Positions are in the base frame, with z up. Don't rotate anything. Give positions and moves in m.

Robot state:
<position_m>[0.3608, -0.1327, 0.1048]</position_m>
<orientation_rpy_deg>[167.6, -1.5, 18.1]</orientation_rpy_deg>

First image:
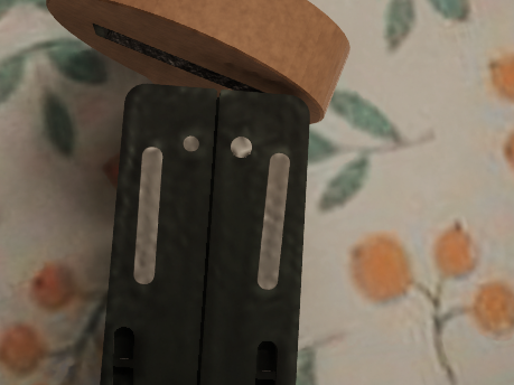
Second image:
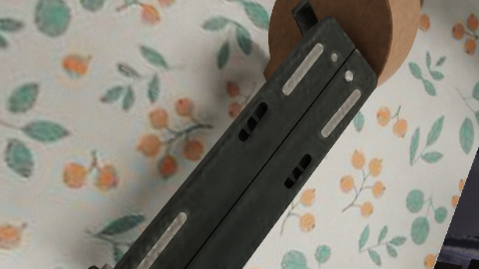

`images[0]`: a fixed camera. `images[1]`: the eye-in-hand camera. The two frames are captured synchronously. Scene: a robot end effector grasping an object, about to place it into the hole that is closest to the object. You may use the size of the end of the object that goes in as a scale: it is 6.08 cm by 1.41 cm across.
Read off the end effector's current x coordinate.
0.3608
